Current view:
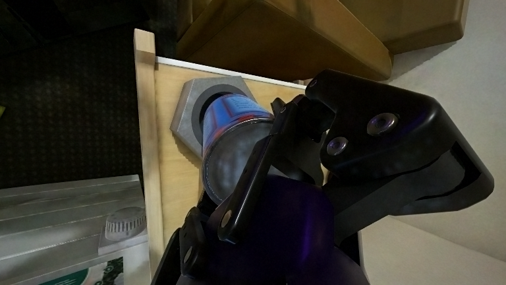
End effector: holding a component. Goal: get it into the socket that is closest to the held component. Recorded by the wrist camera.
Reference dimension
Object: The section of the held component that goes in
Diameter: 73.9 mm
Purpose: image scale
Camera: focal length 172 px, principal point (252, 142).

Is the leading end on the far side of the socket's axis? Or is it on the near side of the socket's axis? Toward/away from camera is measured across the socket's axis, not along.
near side
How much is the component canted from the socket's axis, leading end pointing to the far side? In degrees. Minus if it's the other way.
19.6
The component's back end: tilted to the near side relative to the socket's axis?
yes
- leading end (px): (233, 123)
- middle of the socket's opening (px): (227, 120)
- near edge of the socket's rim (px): (199, 118)
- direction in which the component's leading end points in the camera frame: [-0.25, -0.39, 0.89]
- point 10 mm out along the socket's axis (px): (230, 121)
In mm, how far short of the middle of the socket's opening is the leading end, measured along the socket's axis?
Can't tell exactly from this far: roughly 4 to 30 mm. A closer look would settle it.
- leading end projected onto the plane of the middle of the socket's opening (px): (224, 122)
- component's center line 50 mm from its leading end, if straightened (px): (257, 126)
